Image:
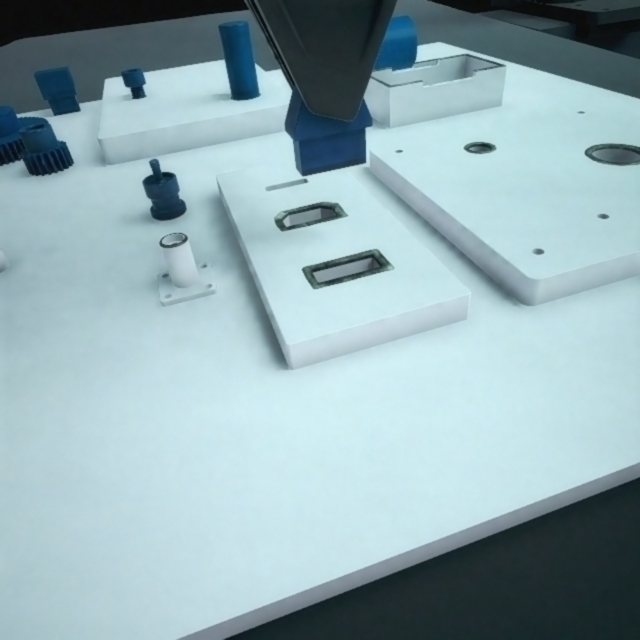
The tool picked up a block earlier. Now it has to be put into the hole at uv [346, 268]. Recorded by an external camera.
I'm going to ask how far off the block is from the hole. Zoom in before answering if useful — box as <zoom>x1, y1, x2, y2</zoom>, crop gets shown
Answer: <zoom>220, 90, 450, 320</zoom>
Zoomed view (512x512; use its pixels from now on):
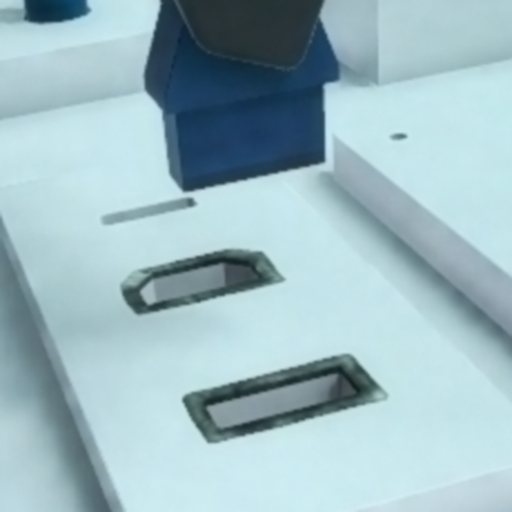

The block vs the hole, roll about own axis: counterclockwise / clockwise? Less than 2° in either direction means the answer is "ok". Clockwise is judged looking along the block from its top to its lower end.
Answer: ok

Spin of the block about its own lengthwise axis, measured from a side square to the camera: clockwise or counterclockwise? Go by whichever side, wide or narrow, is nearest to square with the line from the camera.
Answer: Counterclockwise

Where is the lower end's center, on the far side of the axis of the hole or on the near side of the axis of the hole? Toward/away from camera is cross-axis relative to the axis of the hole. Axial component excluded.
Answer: Far side

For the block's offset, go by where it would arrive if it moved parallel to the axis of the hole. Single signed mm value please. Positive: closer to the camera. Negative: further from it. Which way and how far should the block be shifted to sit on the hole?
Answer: 13
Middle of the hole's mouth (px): (281, 396)
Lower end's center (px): (247, 168)
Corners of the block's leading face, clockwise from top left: (169, 174), (306, 145), (326, 162), (183, 193)
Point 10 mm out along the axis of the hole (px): (276, 327)
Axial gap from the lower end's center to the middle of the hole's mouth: 25 mm
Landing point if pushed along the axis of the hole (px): (261, 347)
